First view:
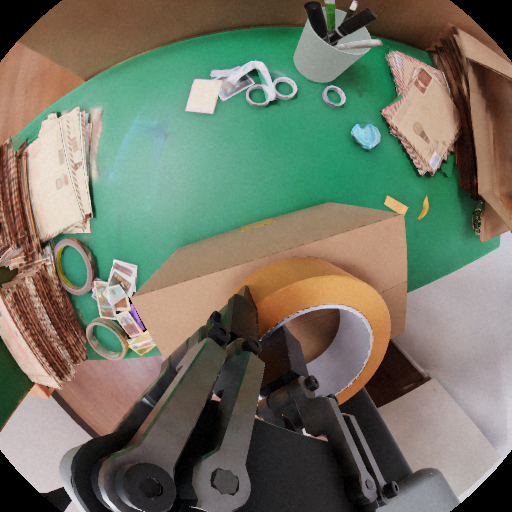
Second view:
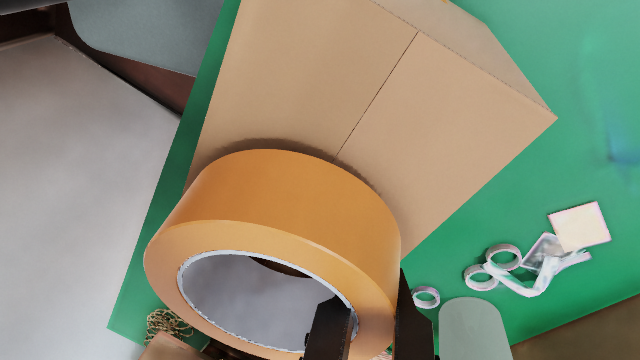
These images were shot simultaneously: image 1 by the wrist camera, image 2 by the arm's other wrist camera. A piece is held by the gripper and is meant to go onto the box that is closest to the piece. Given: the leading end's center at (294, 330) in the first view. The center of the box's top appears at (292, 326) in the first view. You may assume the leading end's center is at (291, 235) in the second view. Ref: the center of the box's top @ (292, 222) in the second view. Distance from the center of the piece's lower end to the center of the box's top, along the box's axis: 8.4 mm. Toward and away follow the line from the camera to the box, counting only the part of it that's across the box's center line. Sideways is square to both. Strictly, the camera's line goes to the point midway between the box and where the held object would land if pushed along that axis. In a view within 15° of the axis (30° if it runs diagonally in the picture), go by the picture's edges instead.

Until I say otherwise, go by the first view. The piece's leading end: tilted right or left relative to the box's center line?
left

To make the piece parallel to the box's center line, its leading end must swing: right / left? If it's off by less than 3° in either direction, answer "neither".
right

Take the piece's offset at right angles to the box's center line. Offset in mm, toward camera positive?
2 mm

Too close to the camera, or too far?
Too close.

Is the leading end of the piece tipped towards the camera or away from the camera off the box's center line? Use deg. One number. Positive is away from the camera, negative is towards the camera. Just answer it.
2

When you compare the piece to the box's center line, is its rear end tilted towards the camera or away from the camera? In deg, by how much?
towards, 2°

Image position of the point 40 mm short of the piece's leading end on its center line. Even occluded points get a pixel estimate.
(313, 363)

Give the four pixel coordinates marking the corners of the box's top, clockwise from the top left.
(129, 297), (404, 213), (404, 331), (194, 400)

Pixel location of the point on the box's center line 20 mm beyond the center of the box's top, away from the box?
(298, 342)

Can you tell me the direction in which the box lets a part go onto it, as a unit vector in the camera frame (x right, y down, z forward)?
[-0.08, -0.28, 0.96]

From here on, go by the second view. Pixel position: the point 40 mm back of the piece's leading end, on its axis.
(267, 305)

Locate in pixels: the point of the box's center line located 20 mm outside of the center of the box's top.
(281, 249)

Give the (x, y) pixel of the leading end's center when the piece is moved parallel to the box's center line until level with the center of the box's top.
(296, 224)

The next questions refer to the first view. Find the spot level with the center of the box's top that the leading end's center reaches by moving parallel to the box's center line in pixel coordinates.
(291, 324)
